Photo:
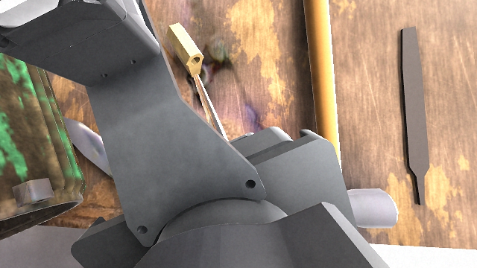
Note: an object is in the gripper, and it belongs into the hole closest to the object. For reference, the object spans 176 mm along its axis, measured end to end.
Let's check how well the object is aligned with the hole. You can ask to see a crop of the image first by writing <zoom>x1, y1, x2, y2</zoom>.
<zoom>150, 0, 250, 100</zoom>
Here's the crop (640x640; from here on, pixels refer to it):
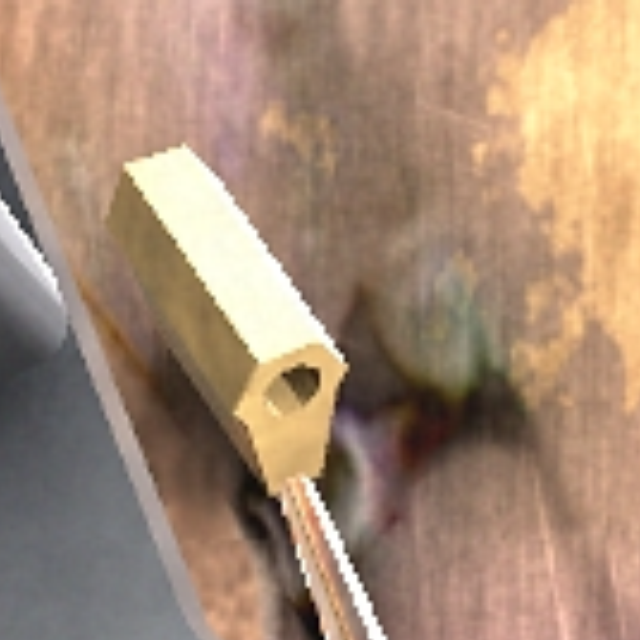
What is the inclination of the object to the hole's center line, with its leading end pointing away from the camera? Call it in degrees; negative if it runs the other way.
8
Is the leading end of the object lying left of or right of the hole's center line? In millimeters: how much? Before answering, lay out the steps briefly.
Leading end at (295, 487), hole at (291, 390)
Gap along the axis ≈ 16.9 mm
Pushed straight in, it lands at (243, 410)
Its miss has a component of 51.3 px left
Scale that way ≈ 5.84 px/mm
Offset = 51.3 / 5.84 = 8.8 mm
So: Left, 8.8 mm
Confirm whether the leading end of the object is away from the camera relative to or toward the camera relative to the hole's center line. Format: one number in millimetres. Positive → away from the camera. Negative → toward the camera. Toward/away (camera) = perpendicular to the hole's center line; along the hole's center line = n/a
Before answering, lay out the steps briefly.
Leading end at (295, 487), hole at (291, 390)
Gap along the axis ≈ 16.9 mm
Pushed straight in, it lands at (243, 410)
Its miss has a component of 11.5 px toward the camera
Scale that way ≈ 3.6 px/mm
Offset = 11.5 / 3.6 = 3.2 mm
So: -3.2
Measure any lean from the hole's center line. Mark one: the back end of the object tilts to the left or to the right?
left
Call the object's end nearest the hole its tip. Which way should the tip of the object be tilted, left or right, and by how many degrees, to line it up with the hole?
Left, 11 degrees
